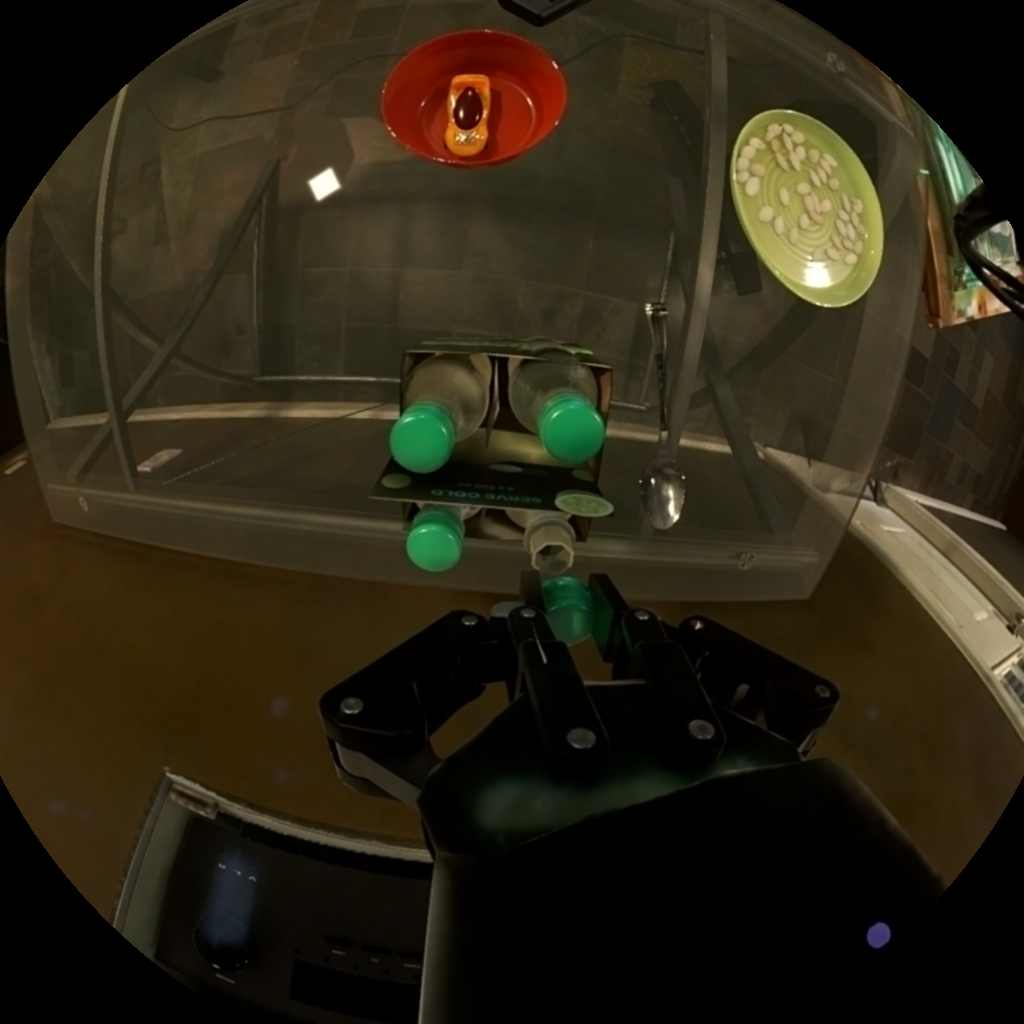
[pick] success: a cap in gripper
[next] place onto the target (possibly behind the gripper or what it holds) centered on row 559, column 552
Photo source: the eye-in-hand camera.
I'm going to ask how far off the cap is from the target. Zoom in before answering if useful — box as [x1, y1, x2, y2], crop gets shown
[480, 530, 640, 690]
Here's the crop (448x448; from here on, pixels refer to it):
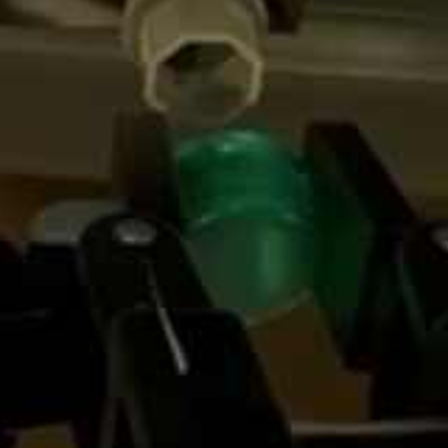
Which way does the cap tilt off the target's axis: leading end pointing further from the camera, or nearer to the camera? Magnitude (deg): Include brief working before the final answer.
If it were straight, the cap would be seen about 44° from end-on
It's seen about 42° from end-on
Its rear end leans 44 - 42 = 2° nearer to the camera, so its leading end points further from the camera
So: further, 2 degrees
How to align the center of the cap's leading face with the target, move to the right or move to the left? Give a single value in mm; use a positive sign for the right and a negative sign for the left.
-0.6
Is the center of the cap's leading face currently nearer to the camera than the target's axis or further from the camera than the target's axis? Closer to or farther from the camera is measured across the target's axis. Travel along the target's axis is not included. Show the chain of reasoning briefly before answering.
Leading end at (226, 193), target at (203, 81)
Gap along the axis ≈ 20.9 mm
Pushed straight on, it lands at (212, 109)
Its miss has a component of 28.5 px further from the camera
Scale that way ≈ 4.67 px/mm
Offset = 28.5 / 4.67 = 6.1 mm
So: further
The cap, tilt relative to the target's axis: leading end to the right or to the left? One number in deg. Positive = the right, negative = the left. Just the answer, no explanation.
0
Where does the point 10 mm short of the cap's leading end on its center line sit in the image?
(234, 238)
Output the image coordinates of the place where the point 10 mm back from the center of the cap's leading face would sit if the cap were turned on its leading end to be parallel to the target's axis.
(234, 239)
